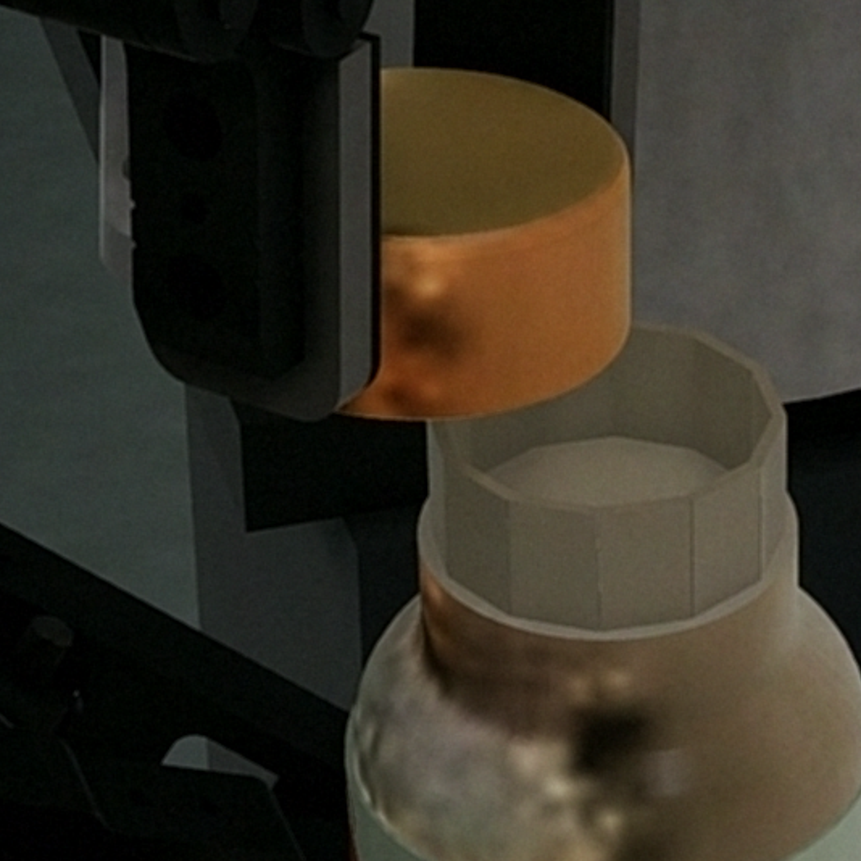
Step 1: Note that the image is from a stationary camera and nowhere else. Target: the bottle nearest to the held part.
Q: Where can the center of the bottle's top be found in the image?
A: [605, 412]
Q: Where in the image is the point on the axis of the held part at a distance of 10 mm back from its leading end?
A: [419, 230]
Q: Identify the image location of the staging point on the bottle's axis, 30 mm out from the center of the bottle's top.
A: [603, 144]
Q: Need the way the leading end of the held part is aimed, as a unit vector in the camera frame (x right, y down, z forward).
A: [-0.03, 0.88, 0.47]
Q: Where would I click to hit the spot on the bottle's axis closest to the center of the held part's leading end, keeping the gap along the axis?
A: [604, 346]
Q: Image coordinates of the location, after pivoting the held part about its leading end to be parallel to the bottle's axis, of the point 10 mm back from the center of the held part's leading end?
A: [417, 234]
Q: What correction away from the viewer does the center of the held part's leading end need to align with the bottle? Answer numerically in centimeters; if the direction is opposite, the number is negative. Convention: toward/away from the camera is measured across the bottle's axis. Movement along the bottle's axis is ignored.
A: -0.5
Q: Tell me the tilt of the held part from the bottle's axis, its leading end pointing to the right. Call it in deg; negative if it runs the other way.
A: -1.3
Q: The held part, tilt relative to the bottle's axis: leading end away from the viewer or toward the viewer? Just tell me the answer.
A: toward
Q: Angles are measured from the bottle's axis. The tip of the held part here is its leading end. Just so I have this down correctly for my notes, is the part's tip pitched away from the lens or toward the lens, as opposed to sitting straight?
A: Toward
